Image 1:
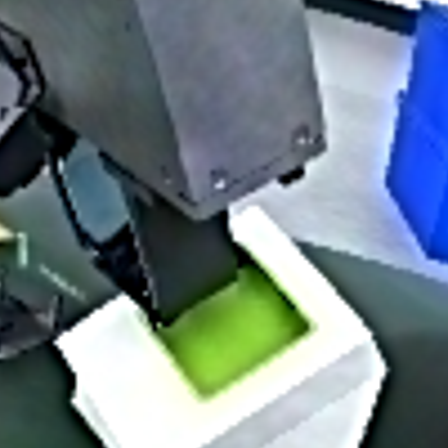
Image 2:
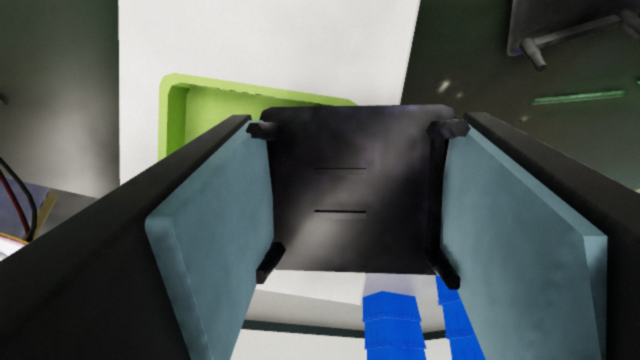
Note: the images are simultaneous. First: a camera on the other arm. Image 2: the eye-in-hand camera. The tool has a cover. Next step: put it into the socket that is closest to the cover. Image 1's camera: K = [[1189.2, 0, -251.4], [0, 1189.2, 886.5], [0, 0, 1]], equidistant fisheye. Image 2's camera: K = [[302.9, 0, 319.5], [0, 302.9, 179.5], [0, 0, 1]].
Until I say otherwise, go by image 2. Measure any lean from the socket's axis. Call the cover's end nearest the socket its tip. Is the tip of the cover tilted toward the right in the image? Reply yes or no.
yes

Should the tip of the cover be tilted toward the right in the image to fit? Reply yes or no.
no

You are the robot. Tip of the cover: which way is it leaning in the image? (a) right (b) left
a

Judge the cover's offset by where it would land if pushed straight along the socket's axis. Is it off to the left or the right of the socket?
right

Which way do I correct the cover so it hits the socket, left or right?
left

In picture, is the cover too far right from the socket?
Yes

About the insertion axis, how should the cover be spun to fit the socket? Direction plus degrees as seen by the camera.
CW 9°

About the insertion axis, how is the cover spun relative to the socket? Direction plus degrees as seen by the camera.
CCW 9°

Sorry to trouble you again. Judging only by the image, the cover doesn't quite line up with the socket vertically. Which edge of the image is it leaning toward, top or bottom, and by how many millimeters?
Bottom, 1.2 mm

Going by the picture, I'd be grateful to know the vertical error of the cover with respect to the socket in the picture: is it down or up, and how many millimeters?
Down, 1.2 mm

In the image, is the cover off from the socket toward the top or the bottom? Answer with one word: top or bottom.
bottom

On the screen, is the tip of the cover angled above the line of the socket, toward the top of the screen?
No

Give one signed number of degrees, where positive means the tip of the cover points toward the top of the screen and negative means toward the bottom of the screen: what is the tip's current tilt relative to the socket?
-5
